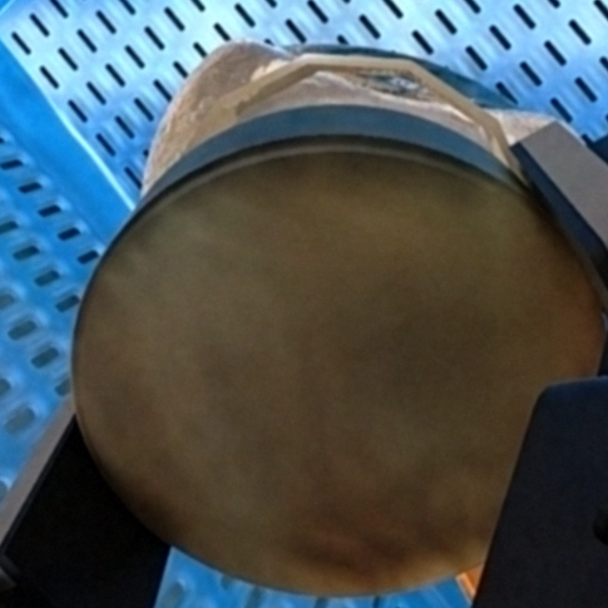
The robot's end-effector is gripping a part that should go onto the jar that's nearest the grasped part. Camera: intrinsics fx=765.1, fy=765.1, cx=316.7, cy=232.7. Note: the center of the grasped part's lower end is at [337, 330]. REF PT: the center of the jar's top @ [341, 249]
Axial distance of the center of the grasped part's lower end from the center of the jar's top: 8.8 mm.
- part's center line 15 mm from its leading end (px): [337, 390]
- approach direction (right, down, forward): [0.13, -0.12, 0.98]
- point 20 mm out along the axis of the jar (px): [326, 272]
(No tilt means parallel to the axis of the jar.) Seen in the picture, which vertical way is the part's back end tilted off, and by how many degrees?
Down, 15°
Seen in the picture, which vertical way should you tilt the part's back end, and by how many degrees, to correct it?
Up, 15°
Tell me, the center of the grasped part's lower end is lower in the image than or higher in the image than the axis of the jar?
lower
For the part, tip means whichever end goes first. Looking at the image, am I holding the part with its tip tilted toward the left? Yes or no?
Yes
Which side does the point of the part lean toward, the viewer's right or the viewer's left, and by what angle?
The viewer's left, 6°
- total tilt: 16 deg
